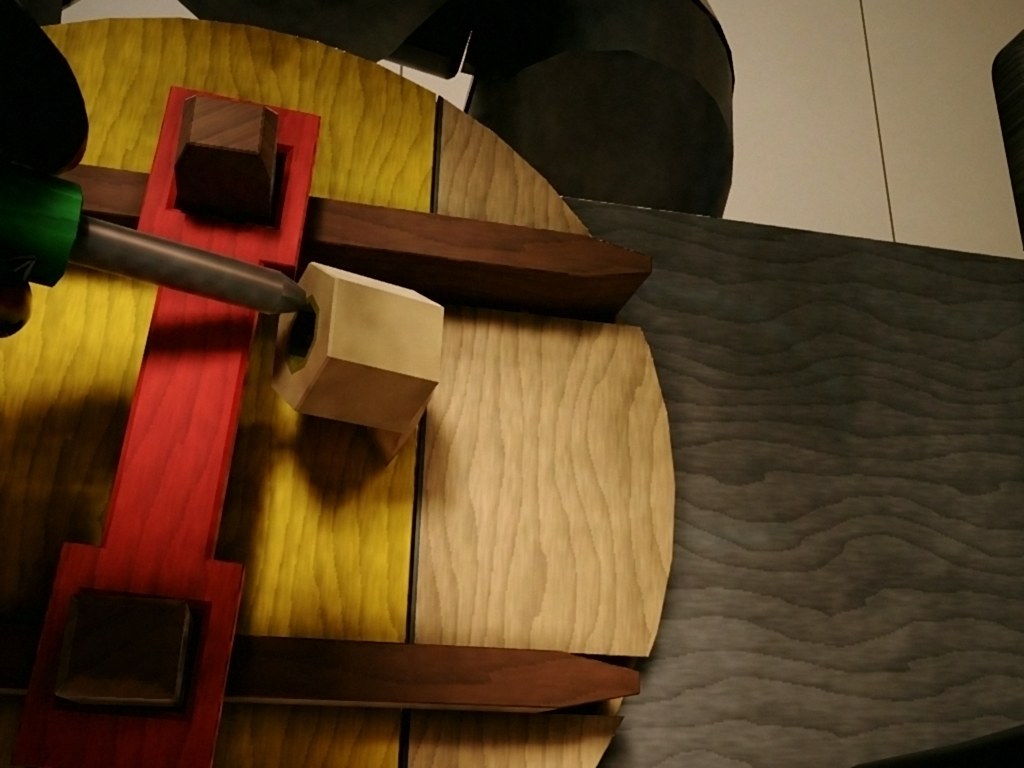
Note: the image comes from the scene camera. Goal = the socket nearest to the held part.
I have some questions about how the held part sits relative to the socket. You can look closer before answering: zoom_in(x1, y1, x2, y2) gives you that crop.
zoom_in(140, 150, 390, 400)
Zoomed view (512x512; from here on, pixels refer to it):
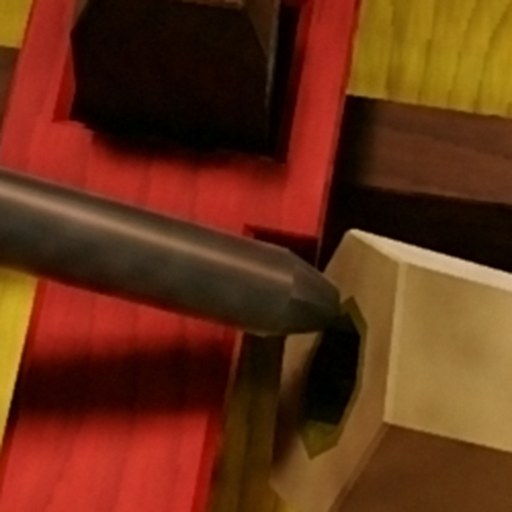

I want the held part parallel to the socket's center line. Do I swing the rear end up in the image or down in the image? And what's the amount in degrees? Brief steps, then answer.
Leading end at [331, 308]
20 mm back along its center line: [97, 244]
If it were straight, that would be at [96, 246]
The difference has a component of 2.6 px up in the image
At about 12.68 px/mm, that's 2.6 / 12.68 = 0.2 mm
Its rear end leans asin(0.2 / 20) = 1° that way, so its leading end points down in the image
=> Down, 1 degree

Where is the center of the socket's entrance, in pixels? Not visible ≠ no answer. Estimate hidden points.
[331, 378]

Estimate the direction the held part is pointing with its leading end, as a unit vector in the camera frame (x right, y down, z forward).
[0.81, 0.21, 0.55]

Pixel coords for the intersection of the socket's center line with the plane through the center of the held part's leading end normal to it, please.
[312, 373]

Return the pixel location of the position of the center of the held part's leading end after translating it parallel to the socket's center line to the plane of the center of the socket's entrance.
[349, 313]
